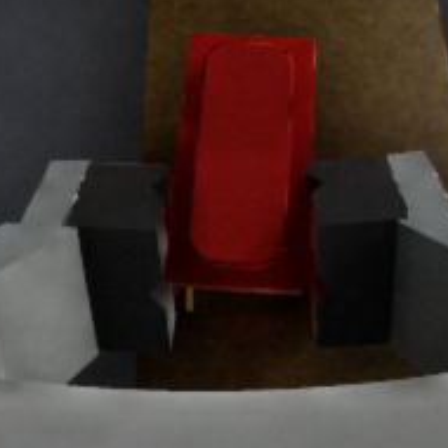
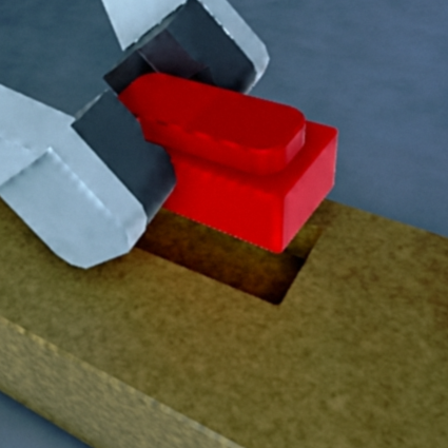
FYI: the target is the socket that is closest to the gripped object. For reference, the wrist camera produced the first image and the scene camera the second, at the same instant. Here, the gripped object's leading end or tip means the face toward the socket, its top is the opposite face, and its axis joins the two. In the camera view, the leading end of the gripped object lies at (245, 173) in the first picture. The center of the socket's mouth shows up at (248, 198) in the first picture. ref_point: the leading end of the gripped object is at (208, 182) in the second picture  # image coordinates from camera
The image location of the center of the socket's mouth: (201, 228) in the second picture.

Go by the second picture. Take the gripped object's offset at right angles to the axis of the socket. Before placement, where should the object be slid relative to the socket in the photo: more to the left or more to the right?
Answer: It should be slid more to the left.
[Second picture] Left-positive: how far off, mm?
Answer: -0.7 mm
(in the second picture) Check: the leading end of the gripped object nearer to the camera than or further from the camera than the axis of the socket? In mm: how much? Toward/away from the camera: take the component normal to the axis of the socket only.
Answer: 0.5 mm nearer
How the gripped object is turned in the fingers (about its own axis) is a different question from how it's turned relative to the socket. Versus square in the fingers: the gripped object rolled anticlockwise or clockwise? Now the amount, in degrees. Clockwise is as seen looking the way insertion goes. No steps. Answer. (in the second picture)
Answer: 5.6 degrees clockwise
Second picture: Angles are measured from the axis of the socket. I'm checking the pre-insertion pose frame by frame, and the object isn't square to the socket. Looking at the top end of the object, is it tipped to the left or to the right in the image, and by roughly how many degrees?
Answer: To the left, about 4.2°
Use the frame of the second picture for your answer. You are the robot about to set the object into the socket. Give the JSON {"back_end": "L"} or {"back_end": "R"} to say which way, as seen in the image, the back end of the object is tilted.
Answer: {"back_end": "L"}
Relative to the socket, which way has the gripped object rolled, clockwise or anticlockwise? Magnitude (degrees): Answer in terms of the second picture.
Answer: 5.3 degrees clockwise
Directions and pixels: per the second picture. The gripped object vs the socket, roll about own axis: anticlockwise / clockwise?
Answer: clockwise
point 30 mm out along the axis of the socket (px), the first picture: (237, 133)
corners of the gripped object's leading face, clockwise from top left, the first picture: (195, 58), (312, 64), (302, 294), (172, 285)
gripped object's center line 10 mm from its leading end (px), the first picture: (243, 156)
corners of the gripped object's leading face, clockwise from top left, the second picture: (95, 181), (152, 126), (335, 183), (279, 254)
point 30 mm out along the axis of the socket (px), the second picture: (206, 76)
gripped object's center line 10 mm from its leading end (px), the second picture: (204, 130)
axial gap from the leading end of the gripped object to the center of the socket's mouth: 10.9 mm
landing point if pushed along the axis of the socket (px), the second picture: (206, 230)
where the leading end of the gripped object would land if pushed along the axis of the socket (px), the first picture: (248, 193)
